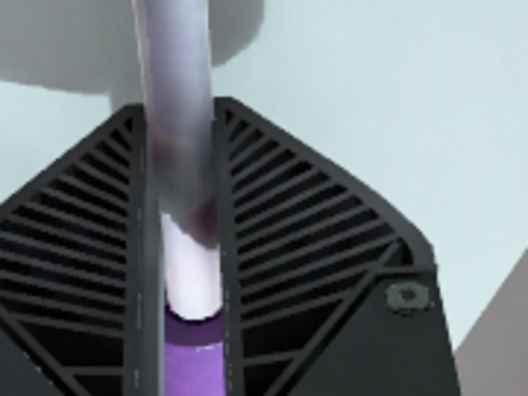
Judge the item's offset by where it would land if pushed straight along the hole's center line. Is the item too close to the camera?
Yes.
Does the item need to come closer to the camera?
No.
